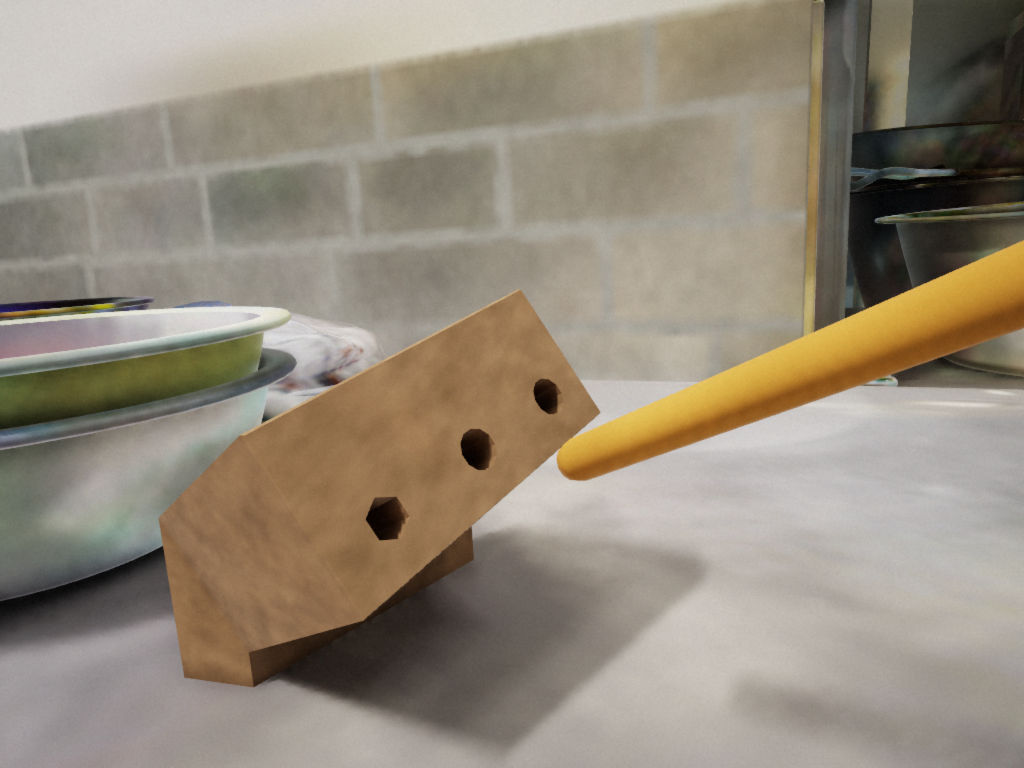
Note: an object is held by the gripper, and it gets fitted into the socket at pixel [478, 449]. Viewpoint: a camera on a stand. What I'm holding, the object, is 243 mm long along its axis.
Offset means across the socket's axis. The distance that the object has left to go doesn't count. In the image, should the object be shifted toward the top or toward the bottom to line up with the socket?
Toward the top
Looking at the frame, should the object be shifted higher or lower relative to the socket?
Higher
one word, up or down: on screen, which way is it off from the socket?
down
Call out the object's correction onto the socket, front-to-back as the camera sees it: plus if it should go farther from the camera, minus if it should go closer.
+4.6 mm
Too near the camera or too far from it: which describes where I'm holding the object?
Too near the camera.
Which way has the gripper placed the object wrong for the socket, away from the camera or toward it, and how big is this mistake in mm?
Toward the camera, 4.6 mm.
